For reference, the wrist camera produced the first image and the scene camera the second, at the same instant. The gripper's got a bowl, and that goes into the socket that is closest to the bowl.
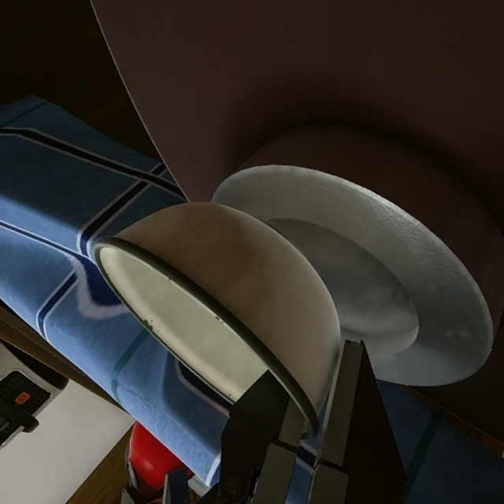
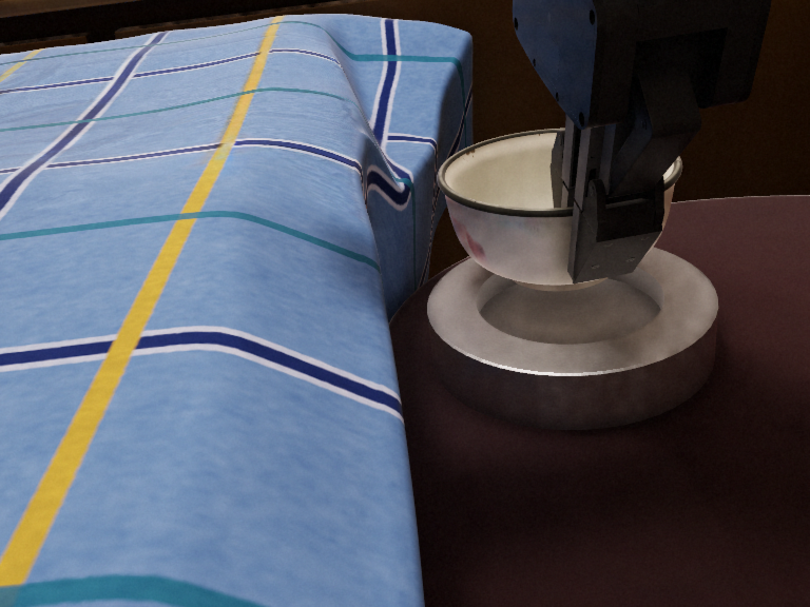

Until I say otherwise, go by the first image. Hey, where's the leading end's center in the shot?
(267, 261)

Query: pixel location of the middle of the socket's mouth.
(319, 292)

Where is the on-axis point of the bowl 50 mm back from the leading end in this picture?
(194, 346)

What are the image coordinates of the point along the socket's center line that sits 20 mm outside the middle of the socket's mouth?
(296, 327)

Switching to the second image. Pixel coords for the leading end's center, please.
(559, 266)

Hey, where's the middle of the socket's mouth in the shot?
(568, 295)

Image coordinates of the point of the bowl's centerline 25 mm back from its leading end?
(558, 217)

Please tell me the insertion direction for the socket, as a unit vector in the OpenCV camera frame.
[0.11, 0.87, 0.48]

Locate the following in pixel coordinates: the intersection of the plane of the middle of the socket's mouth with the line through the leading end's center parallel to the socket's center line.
(559, 268)

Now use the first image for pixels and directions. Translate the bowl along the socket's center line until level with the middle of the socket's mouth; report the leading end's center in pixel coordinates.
(269, 259)

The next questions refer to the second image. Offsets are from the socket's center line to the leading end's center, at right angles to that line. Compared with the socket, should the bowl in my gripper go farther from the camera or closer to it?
It should go closer to the camera.

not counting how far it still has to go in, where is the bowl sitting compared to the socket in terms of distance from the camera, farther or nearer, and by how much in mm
farther, 26.7 mm

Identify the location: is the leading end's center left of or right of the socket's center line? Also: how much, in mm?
Left, 3.7 mm
